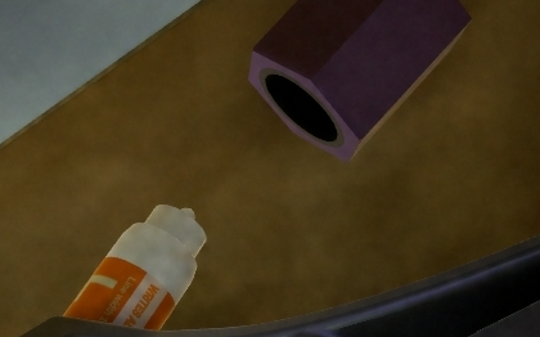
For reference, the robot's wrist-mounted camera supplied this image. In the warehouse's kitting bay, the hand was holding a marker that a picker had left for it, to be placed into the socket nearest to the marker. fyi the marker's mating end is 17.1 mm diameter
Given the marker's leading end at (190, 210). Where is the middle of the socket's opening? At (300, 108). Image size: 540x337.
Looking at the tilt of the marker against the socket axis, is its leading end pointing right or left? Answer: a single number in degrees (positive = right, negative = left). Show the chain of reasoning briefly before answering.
Leading end at (190, 210)
20 mm back along its center line: (138, 284)
If it were straight, that would be at (124, 281)
The difference has a component of 12.4 px right
At about 4.94 px/mm, that's 12.4 / 4.94 = 2.5 mm
Its tail end leans asin(2.5 / 20) = 7° that way, so its leading end points left
Final answer: -7
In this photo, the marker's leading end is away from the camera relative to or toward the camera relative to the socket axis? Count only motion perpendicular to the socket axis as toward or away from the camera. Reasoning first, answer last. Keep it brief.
Leading end at (190, 210), socket at (300, 108)
Gap along the axis ≈ 35.1 mm
Pushed straight in, it lands at (303, 87)
Its miss has a component of 16.9 px toward the camera
Scale that way ≈ 1.55 px/mm
Offset = 16.9 / 1.55 = 10.9 mm
Final answer: Toward
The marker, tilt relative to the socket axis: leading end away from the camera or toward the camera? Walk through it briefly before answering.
If it were straight, the marker would be seen about 81° from end-on
It's seen about 65° from end-on
Its tail end leans 81 - 65 = 16° toward the camera, so its leading end points away from the camera
Final answer: Away
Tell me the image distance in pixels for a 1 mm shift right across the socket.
4.5
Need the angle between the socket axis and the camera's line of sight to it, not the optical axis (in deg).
72
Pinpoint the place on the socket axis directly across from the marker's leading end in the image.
(194, 224)
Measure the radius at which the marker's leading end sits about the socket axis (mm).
11.2
